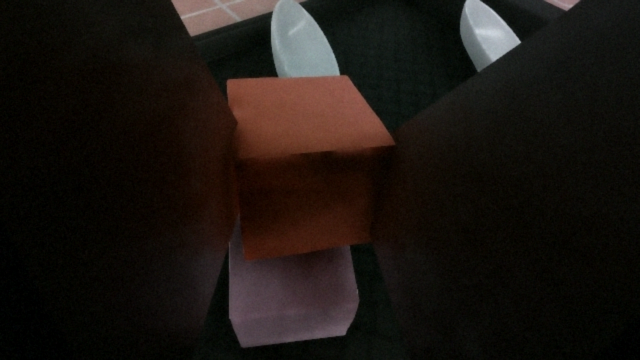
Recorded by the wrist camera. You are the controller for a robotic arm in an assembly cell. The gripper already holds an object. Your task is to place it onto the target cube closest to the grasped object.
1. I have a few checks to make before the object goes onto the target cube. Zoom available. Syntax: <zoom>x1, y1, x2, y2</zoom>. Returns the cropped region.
<zoom>110, 30, 440, 360</zoom>
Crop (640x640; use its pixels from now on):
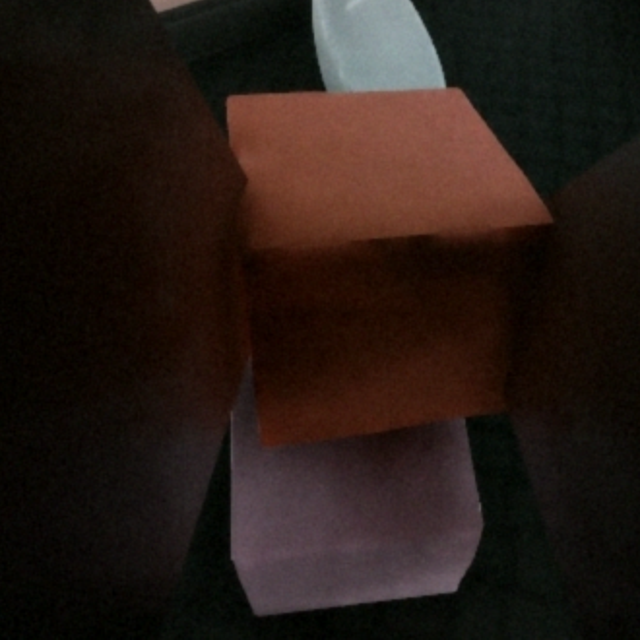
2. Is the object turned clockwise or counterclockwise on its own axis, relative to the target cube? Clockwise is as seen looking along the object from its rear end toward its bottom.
counterclockwise
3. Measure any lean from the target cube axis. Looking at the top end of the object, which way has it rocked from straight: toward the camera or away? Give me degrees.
Away from the camera, 14°
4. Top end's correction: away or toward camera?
toward
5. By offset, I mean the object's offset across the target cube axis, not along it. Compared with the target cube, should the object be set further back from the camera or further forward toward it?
Further forward
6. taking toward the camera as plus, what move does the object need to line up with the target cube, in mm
+13 mm
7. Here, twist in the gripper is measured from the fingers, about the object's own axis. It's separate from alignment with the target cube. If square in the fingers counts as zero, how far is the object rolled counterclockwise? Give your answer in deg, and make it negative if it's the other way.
12
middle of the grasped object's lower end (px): [365, 337]
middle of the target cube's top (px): [349, 428]
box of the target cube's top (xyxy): [224, 322, 489, 565]
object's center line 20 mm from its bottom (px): [369, 227]
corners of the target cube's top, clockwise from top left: [229, 339], [445, 322], [489, 532], [224, 565]
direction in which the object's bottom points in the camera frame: [-0.07, 0.77, 0.63]
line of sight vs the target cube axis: 25 degrees
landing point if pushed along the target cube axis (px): [364, 354]
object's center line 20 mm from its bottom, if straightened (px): [367, 251]
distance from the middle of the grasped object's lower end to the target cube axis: 0.013 m
